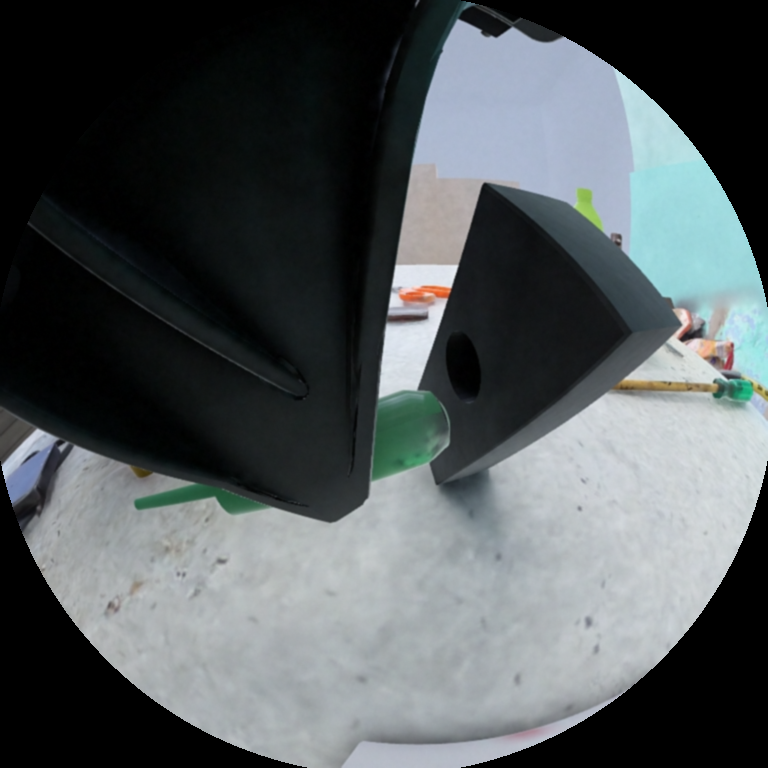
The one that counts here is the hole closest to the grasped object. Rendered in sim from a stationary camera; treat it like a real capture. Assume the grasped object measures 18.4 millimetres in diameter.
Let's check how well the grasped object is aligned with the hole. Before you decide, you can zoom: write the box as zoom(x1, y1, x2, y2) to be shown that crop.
zoom(290, 270, 590, 570)
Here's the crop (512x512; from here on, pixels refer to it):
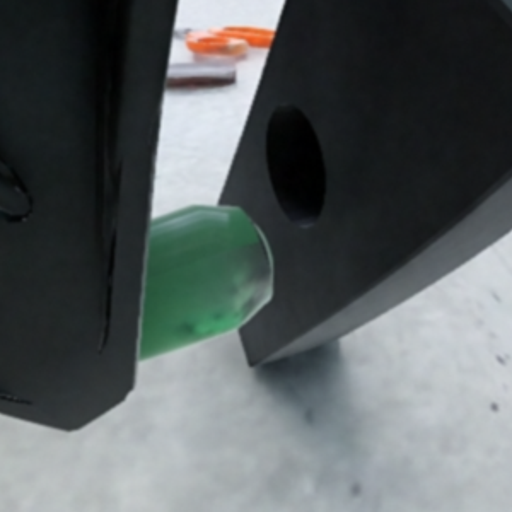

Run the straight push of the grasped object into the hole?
Not yet. Swing the grasped object's tail end 7° toward the top of the picture and 5° toward the viewer, pivoting on its leading end. Shift the grasped object 11 mm toward the top of the picture and 5 mm away from the viewer. Then slide it straight in.
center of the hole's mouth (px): [292, 165]
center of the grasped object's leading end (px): [264, 248]
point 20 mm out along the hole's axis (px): [171, 188]
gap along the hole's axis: 10 mm
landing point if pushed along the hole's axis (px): [321, 234]
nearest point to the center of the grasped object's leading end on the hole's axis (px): [237, 175]
